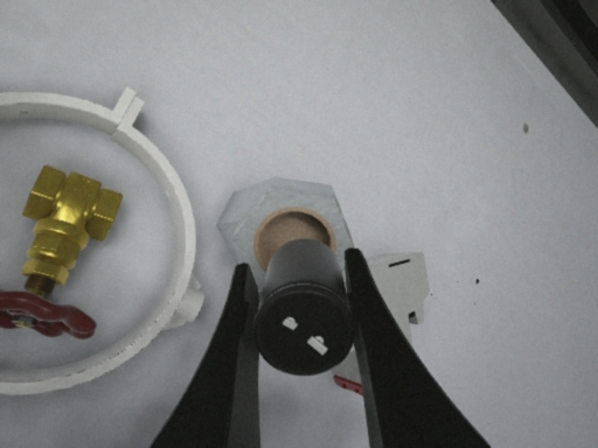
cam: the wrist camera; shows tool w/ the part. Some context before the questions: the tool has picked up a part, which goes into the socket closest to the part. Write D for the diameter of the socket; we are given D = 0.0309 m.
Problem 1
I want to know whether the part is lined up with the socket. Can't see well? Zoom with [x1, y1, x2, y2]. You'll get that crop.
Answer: [210, 160, 420, 370]
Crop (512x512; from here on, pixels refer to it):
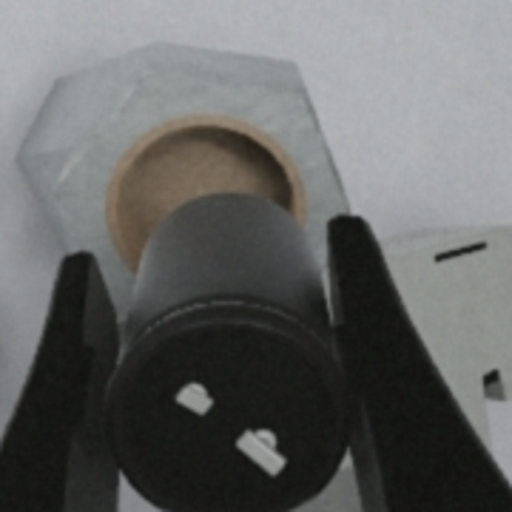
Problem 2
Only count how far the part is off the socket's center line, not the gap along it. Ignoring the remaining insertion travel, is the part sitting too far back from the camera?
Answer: Yes.
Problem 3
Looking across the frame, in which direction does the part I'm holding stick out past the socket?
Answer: To the right.
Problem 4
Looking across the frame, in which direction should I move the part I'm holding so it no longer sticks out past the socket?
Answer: To the left.
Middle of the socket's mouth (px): [205, 211]
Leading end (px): [229, 272]
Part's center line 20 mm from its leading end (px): [229, 330]
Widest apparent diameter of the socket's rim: 179 px
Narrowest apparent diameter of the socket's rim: 167 px
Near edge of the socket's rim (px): [209, 125]
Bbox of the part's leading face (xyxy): [141, 189, 317, 352]
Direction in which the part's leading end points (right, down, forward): [0.02, -0.29, 0.96]
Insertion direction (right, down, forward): [0.02, -0.30, 0.95]
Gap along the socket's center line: 18.7 mm
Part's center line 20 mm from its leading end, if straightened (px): [228, 332]
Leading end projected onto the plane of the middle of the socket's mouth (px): [230, 228]
